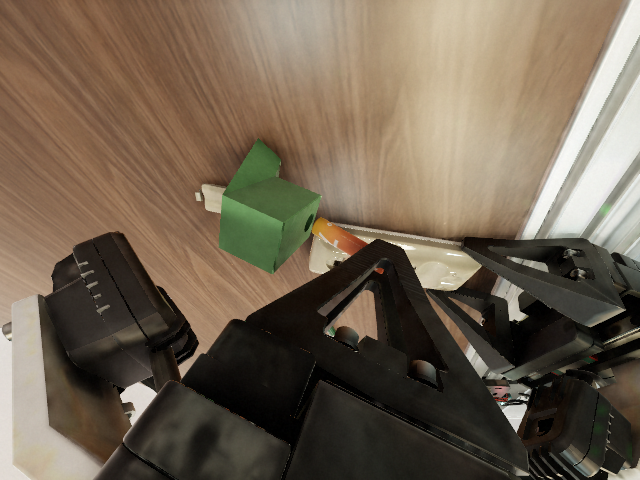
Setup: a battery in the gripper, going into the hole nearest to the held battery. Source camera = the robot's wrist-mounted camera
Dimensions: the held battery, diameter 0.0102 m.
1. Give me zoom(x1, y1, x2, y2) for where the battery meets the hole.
zoom(280, 160, 380, 260)
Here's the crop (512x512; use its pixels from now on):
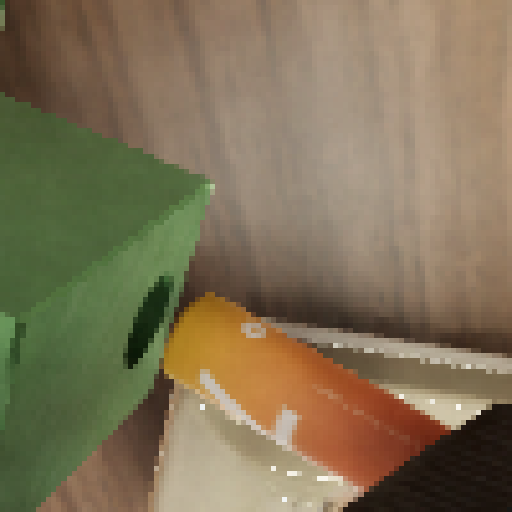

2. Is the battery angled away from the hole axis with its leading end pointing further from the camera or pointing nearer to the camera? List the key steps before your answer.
If it were straight, the battery would be seen about 78° from end-on
It's seen about 71° from end-on
Its tail end leans 78 - 71 = 7° nearer to the camera, so its leading end points further from the camera
Answer: further

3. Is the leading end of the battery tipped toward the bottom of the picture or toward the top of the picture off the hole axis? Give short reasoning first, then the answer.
Leading end at (187, 332)
20 mm back along its center line: (346, 425)
If it were straight, that would be at (358, 408)
The difference has a component of 20.5 px toward the bottom of the picture
At about 9.67 px/mm, that's 20.5 / 9.67 = 2.1 mm
Its tail end leans asin(2.1 / 20) = 6° that way, so its leading end points toward the top of the picture
Answer: up

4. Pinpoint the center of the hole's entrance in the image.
(148, 320)

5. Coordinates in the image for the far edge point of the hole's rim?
(160, 325)

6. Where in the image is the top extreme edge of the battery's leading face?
(210, 291)

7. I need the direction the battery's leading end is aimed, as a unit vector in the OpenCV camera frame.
[-0.82, -0.49, 0.29]

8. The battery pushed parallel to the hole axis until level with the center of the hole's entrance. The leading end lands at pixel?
(157, 319)

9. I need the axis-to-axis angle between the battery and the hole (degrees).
9
